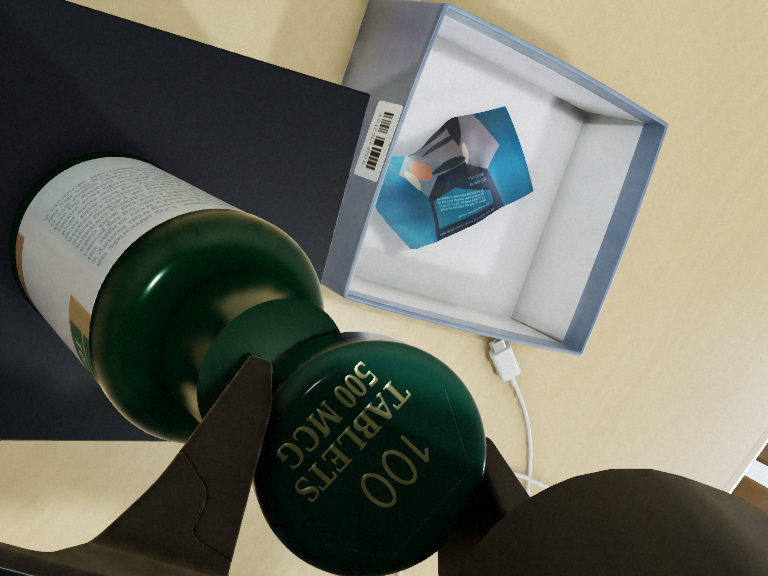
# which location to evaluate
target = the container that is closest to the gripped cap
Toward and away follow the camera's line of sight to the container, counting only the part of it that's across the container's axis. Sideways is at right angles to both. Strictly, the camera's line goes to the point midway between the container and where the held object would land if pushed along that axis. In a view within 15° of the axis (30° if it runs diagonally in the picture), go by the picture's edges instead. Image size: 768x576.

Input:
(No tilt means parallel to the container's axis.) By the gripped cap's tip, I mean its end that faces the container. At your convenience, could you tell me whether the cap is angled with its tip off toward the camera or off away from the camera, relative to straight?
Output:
Away
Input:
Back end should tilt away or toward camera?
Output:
away
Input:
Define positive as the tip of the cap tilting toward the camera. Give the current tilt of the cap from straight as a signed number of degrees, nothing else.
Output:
-23
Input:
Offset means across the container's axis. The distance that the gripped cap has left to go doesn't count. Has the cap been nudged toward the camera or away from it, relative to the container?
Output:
Away from it
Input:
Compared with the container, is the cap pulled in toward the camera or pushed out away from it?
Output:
Pushed out
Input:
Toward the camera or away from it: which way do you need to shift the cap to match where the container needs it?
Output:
Toward
